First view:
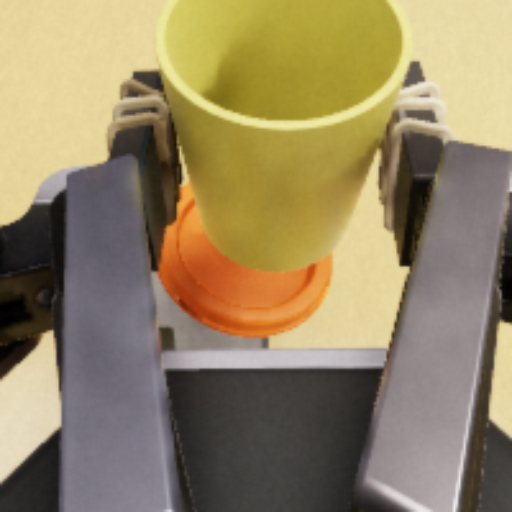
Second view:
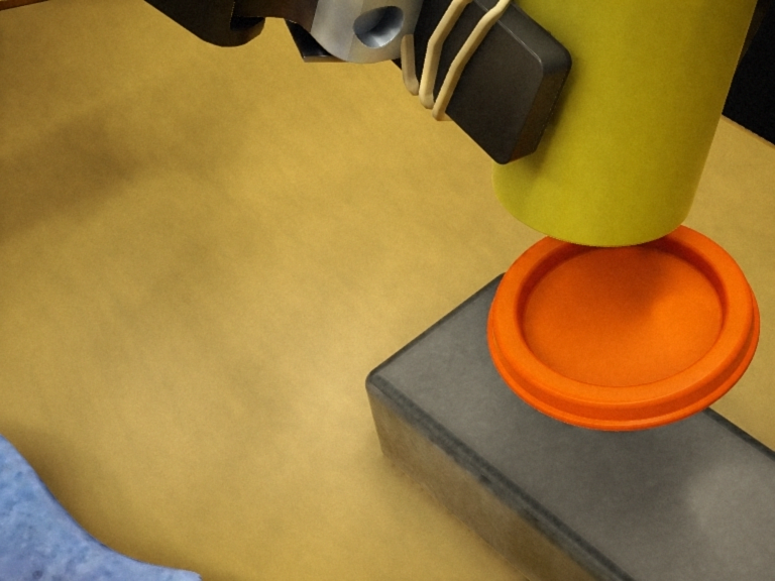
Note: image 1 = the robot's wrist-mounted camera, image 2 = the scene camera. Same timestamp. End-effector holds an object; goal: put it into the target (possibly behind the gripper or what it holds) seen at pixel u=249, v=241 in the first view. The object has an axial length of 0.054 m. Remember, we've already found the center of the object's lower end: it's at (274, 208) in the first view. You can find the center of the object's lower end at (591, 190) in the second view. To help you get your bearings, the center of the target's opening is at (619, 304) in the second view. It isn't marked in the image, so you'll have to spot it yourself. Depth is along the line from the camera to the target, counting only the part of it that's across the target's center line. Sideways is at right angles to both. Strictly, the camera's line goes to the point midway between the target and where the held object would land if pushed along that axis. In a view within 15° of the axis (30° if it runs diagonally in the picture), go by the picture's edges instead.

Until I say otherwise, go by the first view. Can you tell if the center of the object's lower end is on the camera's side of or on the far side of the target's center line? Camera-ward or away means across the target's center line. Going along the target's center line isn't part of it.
camera's side
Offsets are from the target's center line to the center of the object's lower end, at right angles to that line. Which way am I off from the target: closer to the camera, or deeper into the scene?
Closer to the camera.
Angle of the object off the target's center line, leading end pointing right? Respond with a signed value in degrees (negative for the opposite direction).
14
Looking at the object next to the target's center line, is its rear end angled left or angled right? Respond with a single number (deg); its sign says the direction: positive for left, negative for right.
14
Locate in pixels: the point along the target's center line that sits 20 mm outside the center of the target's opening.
(269, 201)
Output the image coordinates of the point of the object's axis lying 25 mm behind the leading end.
(278, 139)
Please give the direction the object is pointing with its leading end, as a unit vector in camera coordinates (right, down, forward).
[-0.01, 0.55, 0.84]
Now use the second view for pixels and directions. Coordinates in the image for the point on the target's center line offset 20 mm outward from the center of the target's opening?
(615, 230)
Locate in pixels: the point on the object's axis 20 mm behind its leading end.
(606, 94)
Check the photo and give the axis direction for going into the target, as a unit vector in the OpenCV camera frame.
[0.15, 0.68, 0.72]
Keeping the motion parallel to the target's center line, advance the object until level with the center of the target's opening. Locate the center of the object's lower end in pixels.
(598, 288)
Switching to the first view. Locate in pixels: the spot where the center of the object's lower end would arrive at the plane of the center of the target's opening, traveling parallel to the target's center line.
(247, 260)
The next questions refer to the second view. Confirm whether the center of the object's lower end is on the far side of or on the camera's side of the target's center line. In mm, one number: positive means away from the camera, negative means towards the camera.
5
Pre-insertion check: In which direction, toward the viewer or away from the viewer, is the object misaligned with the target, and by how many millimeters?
Away from the viewer, 5 mm
